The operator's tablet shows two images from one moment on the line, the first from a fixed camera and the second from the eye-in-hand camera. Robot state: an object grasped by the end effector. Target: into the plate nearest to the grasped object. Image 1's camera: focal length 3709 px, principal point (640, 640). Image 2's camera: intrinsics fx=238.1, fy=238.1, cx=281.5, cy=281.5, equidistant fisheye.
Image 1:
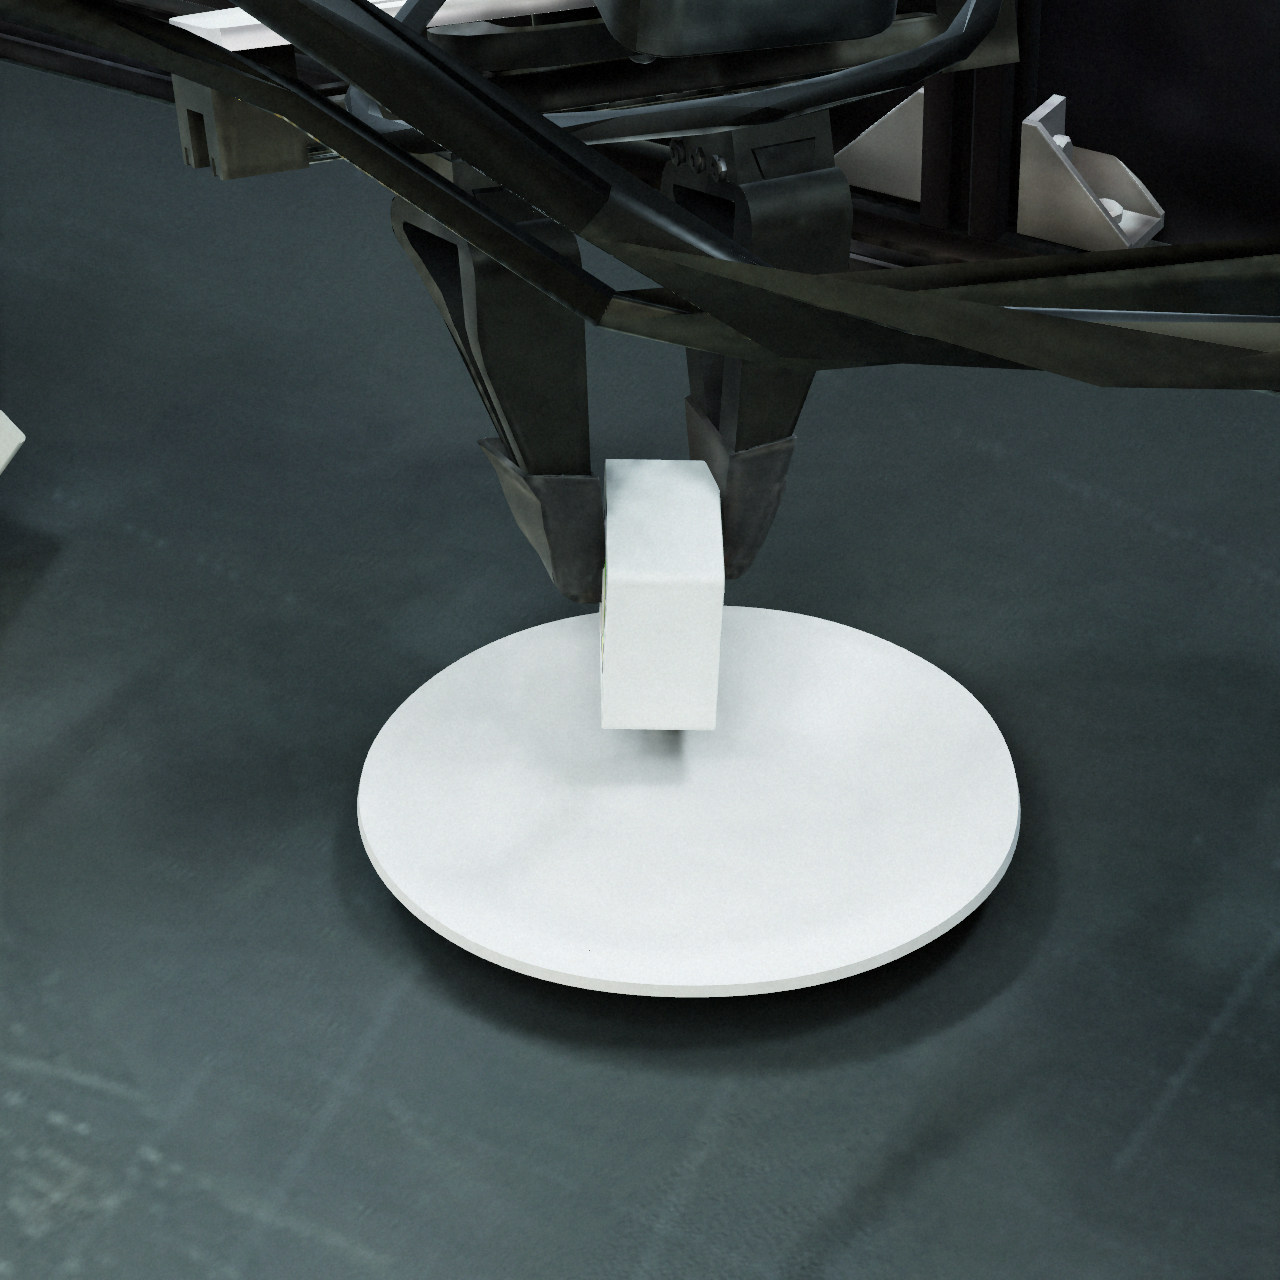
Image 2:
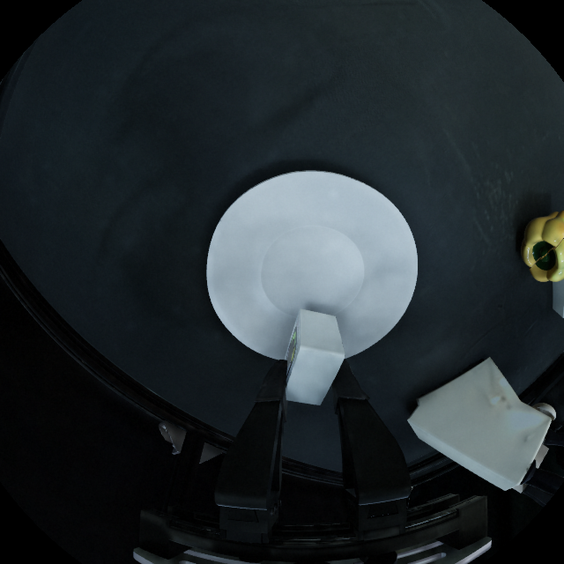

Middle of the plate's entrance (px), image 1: (691, 782)
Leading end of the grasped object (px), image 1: (656, 670)
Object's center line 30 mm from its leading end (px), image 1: (662, 545)
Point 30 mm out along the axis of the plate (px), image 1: (690, 646)
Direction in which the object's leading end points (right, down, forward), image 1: [-0.04, 0.78, 0.62]
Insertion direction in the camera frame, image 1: [0.01, 0.84, 0.55]
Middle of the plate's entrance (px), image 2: (314, 287)
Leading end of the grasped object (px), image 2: (308, 337)
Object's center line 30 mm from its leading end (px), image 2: (310, 371)
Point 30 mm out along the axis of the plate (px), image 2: (320, 320)
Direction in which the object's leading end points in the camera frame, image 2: [0.06, -0.38, 0.92]
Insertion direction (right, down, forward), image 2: [0.04, -0.47, 0.88]
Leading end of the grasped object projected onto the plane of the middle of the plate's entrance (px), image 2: (308, 333)
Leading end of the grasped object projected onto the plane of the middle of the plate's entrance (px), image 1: (656, 684)
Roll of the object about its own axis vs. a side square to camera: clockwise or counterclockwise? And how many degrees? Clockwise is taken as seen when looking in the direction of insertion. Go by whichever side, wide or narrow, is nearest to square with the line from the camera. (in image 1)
Counterclockwise, 3 degrees
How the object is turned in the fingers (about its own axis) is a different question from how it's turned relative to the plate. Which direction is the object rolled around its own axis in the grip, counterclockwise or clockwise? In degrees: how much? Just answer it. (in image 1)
Clockwise, 18 degrees
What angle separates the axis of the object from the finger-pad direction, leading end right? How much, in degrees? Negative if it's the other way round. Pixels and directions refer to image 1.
1
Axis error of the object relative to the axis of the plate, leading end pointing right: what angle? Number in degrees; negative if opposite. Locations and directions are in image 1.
-3
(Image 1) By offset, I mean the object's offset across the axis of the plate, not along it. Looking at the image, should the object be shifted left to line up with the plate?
No
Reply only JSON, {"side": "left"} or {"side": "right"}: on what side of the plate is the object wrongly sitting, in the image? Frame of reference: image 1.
{"side": "left"}
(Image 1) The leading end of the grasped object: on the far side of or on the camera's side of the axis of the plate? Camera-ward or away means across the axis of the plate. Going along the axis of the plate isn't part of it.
Far side
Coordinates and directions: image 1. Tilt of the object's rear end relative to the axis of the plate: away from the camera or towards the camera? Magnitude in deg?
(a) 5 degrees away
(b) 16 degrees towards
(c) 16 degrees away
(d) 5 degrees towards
d
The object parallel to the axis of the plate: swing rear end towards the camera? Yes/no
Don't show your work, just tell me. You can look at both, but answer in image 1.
No
